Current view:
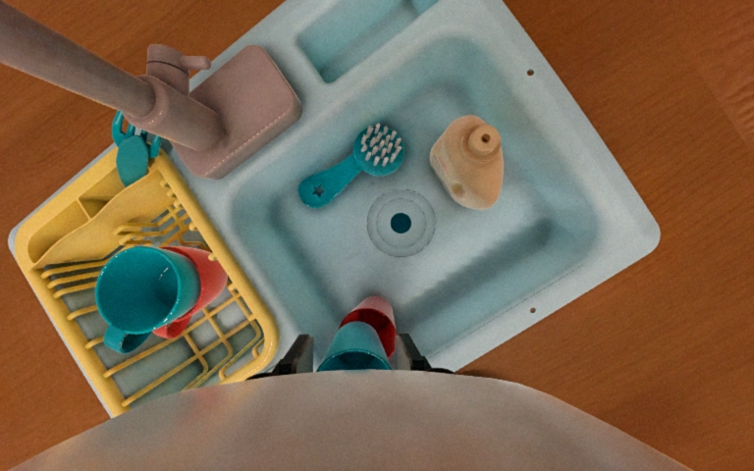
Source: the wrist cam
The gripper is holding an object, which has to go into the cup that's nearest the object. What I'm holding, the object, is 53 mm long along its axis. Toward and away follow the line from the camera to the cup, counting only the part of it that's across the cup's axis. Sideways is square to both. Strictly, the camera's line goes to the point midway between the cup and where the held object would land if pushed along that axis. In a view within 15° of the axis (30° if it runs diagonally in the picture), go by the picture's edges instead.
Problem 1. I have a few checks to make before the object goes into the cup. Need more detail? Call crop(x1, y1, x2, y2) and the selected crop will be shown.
crop(290, 260, 440, 410)
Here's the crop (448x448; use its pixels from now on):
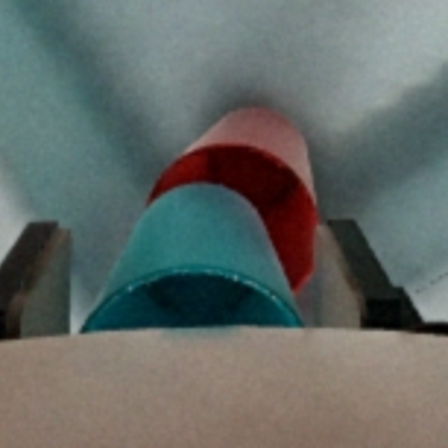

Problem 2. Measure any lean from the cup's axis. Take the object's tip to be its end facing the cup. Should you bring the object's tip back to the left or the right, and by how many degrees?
The right, 8°

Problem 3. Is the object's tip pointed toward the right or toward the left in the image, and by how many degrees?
Toward the left, 8°

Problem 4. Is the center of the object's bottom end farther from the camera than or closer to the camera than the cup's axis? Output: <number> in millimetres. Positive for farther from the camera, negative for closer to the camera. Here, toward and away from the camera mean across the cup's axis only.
3.8

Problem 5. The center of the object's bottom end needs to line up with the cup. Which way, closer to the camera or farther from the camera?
Closer

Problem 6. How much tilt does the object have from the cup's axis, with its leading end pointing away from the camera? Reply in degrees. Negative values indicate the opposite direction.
3

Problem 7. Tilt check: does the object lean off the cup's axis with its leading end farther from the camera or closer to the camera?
Farther
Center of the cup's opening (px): [230, 231]
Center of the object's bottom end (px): [200, 250]
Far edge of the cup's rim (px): [201, 307]
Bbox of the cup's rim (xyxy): [148, 149, 314, 313]
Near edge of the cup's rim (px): [259, 154]
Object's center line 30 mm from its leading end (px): [196, 318]
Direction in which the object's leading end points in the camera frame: [-0.05, -0.04, 1.00]
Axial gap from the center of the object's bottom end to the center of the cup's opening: 6.3 mm
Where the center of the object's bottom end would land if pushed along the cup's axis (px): [205, 238]
